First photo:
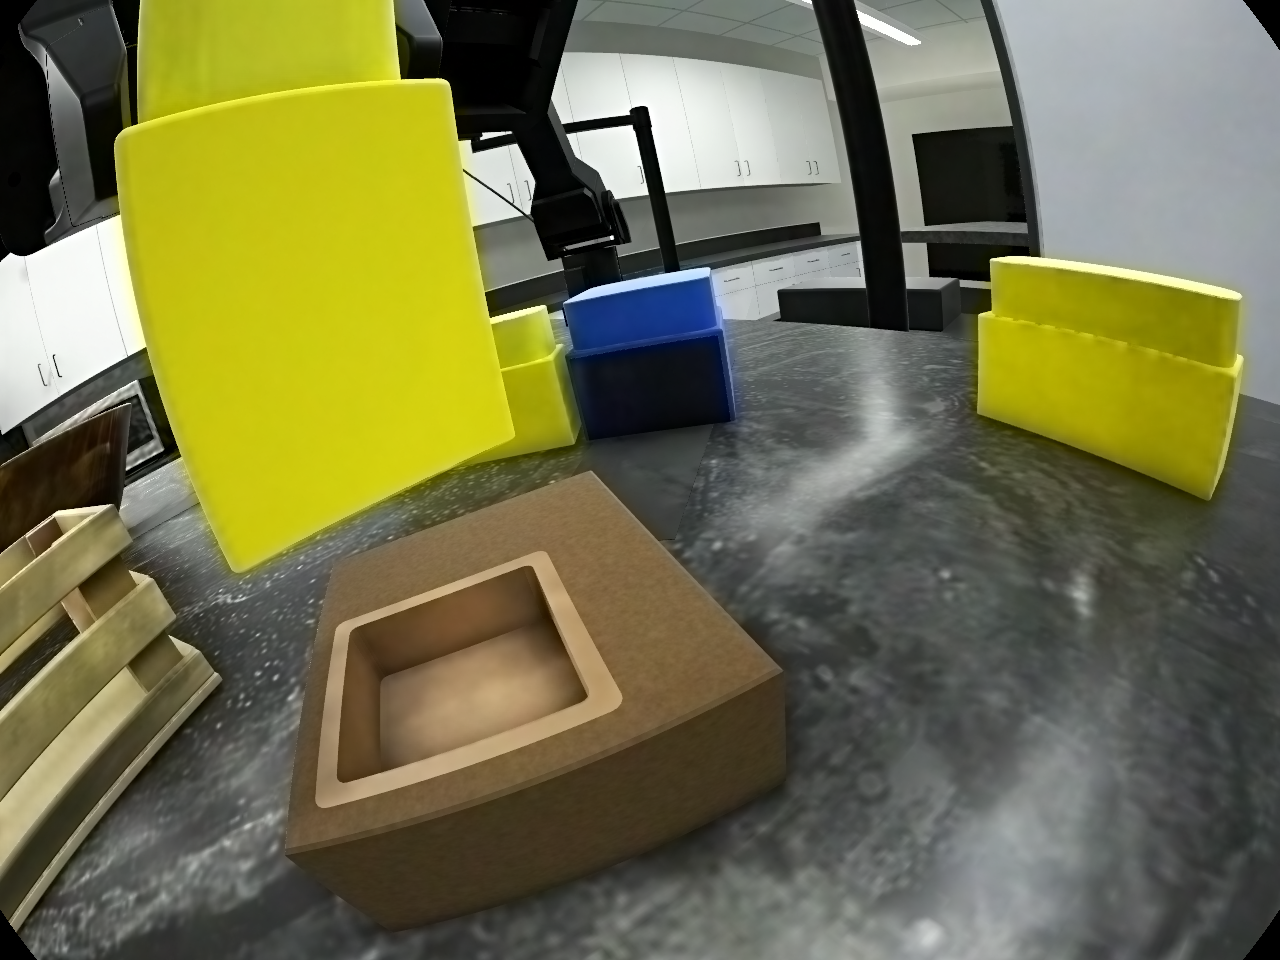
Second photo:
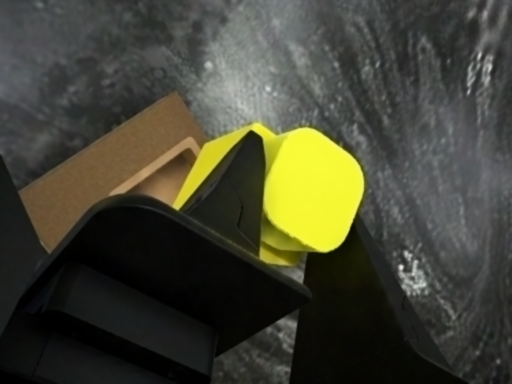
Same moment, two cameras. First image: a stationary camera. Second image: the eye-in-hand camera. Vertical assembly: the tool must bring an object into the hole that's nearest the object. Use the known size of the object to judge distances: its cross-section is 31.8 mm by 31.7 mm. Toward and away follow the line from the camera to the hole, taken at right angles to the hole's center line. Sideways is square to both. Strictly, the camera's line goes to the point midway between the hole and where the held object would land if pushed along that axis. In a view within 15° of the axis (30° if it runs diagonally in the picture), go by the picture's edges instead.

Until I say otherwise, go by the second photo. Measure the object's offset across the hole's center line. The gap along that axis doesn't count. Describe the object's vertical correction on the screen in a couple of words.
Move it down
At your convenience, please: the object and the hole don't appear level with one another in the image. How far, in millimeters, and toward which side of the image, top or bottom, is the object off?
Toward the top, 2 mm
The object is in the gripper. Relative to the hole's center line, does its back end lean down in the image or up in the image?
up
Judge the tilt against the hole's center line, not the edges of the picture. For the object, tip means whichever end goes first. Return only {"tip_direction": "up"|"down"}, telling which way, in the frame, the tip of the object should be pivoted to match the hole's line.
{"tip_direction": "up"}
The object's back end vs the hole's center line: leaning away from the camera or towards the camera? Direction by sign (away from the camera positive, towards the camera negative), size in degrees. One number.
-1
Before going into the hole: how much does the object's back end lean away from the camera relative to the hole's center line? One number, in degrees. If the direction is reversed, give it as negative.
-1
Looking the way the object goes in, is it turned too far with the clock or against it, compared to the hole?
Against it
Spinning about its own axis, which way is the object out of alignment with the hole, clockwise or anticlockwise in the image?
It's out anticlockwise.
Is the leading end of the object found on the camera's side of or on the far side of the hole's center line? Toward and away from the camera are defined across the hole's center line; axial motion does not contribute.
far side
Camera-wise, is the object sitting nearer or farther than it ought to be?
farther
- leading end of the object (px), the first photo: [341, 468]
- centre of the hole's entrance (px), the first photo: [445, 660]
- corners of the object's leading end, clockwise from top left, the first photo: [216, 493], [407, 408], [521, 437], [234, 578]
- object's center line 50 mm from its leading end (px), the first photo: [258, 55]
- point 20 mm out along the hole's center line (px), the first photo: [389, 550]
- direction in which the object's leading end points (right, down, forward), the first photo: [0.14, 0.89, 0.43]
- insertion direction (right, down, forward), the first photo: [0.20, 0.88, 0.42]
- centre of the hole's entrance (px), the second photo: [180, 206]
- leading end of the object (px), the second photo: [222, 201]
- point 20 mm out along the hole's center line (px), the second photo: [199, 206]
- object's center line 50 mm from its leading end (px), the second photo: [300, 191]
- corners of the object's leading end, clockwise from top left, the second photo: [205, 141], [273, 185], [239, 261], [165, 220]
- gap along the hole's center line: 34 mm
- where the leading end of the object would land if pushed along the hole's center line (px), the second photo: [188, 201]
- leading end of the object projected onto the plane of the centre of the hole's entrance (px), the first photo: [445, 677]
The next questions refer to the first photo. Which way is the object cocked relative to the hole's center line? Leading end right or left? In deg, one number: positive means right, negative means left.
-3
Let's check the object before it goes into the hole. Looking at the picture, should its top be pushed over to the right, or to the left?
Left
